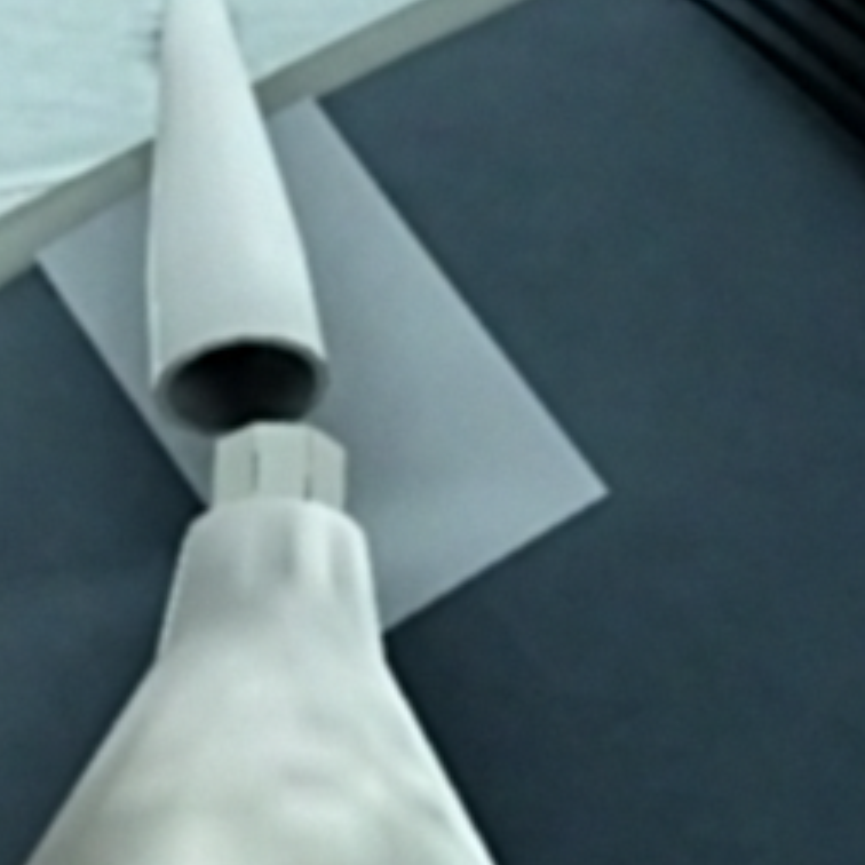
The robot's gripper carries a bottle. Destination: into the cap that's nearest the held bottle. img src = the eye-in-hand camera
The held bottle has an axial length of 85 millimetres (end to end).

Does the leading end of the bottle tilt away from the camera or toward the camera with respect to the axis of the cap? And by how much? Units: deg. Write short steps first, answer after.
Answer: If it were straight, the bottle would be seen about 58° from end-on
It's seen about 57° from end-on
Its tail end leans 58 - 57 = 1° toward the camera, so its leading end points away from the camera
=> 1° away
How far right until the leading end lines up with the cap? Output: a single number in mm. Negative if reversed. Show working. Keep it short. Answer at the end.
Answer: Leading end at [279, 459], cap at [241, 387]
Gap along the axis ≈ 7.4 mm
Pushed straight in, it lands at [269, 388]
Its miss has a component of 27.9 px right
Scale that way ≈ 11.35 px/mm
Offset = 27.9 / 11.35 = 2.5 mm
=> -2.5
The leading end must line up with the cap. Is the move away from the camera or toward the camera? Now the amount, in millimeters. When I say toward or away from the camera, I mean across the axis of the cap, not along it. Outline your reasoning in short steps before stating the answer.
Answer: Leading end at [279, 459], cap at [241, 387]
Gap along the axis ≈ 7.4 mm
Pushed straight in, it lands at [269, 388]
Its miss has a component of 4.8 px away from the camera
Scale that way ≈ 6.41 px/mm
Offset = 4.8 / 6.41 = 0.7 mm
=> 0.7 mm toward
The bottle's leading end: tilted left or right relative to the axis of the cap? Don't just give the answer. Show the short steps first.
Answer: Leading end at [279, 459]
30 mm back along its center line: [267, 765]
If it were straight, that would be at [319, 764]
The difference has a component of 51.8 px left
At about 12.06 px/mm, that's 51.8 / 12.06 = 4.3 mm
Its tail end leans asin(4.3 / 30) = 8° that way, so its leading end points right
=> right
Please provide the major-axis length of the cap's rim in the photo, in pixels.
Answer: 151
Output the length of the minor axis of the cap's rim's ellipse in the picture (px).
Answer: 85
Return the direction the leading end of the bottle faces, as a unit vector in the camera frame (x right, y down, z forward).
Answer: [0.05, -0.91, 0.41]
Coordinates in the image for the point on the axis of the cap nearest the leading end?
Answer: [250, 458]
